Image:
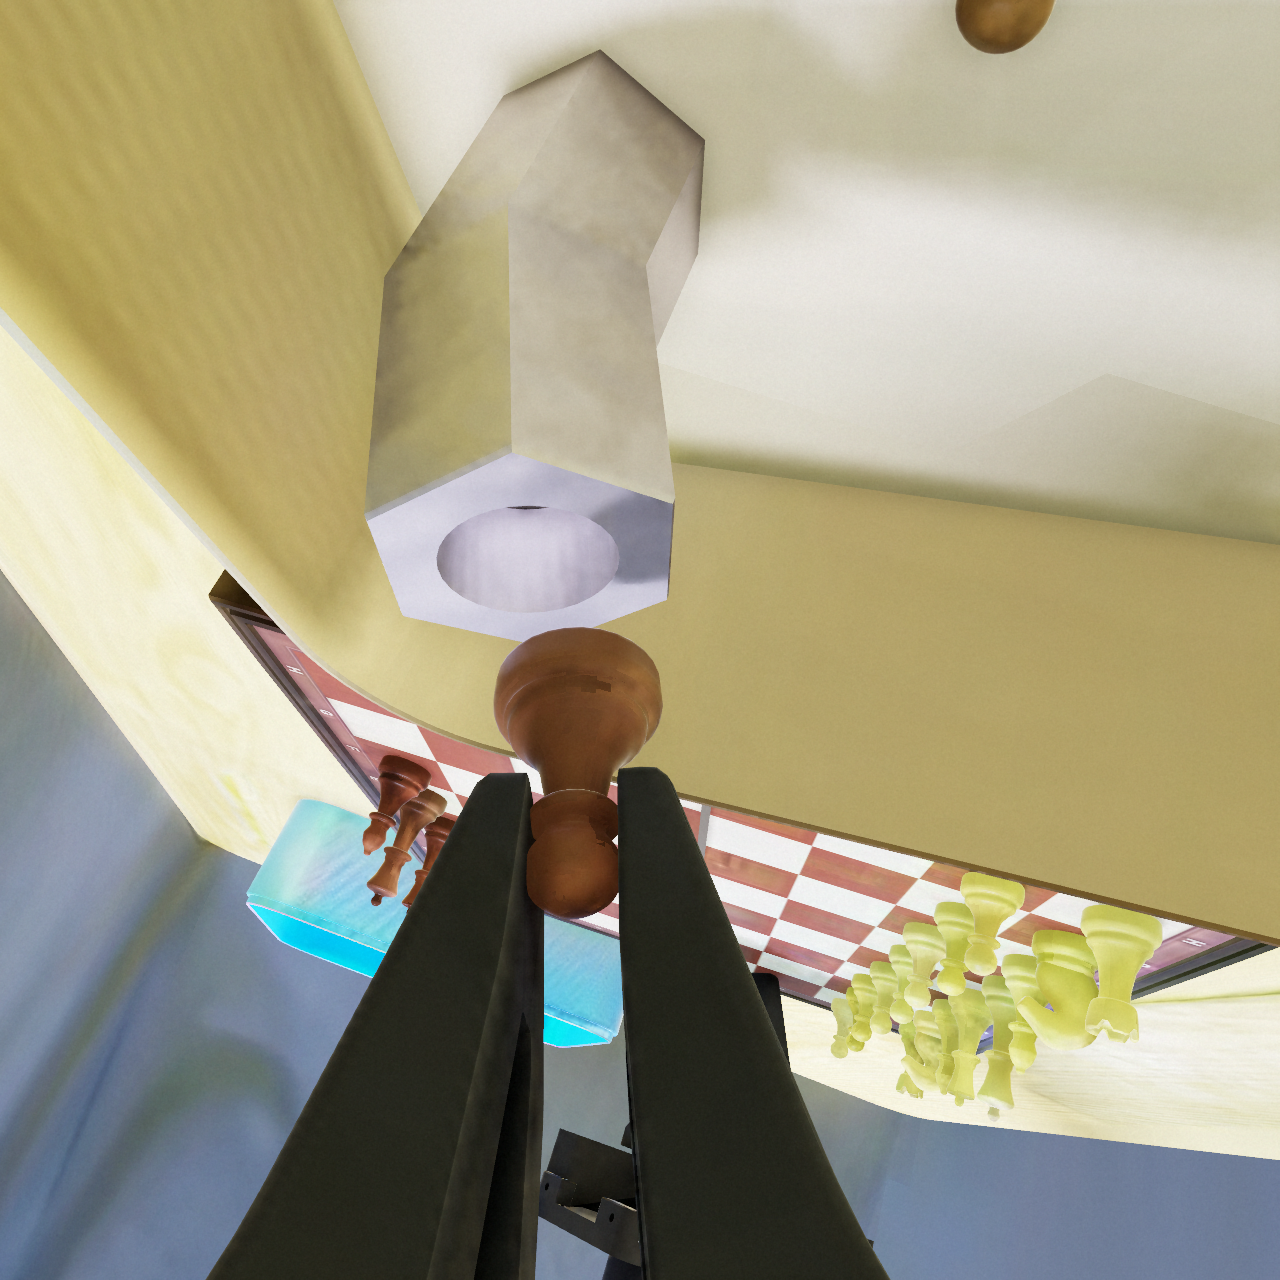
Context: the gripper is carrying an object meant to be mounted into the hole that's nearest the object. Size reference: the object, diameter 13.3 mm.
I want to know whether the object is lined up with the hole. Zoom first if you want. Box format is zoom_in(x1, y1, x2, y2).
zoom_in(310, 390, 960, 1040)
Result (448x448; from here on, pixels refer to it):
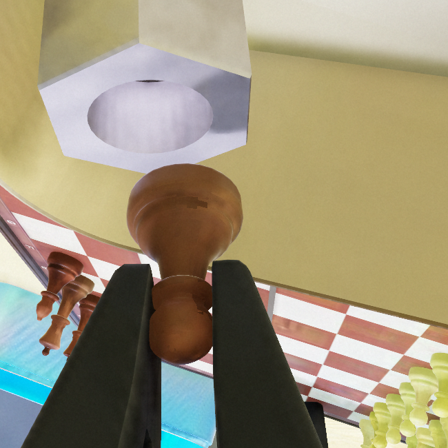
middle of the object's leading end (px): [185, 202]
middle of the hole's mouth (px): [150, 119]
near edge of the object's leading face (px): [185, 160]
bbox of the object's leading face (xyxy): [128, 161, 241, 238]
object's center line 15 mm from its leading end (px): [184, 311]
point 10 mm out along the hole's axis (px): [152, 189]
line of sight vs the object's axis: 47°
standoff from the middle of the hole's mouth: 0.0116 m
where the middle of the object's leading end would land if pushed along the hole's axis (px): [180, 120]
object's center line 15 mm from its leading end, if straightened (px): [191, 328]
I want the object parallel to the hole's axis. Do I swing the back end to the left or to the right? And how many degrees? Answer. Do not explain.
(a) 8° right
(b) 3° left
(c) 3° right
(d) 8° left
c
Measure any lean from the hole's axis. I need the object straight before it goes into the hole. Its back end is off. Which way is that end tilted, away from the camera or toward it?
Toward the camera.
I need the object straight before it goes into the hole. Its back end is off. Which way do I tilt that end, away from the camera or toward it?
Away from the camera.
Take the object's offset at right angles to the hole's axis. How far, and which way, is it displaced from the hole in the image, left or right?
3.7 mm right
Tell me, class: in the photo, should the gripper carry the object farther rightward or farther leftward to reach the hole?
It should carry it farther leftward.
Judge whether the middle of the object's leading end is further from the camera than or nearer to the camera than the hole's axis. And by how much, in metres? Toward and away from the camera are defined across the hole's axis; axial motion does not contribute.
0.0005 m further
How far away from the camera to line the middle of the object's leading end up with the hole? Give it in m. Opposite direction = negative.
-0.0005
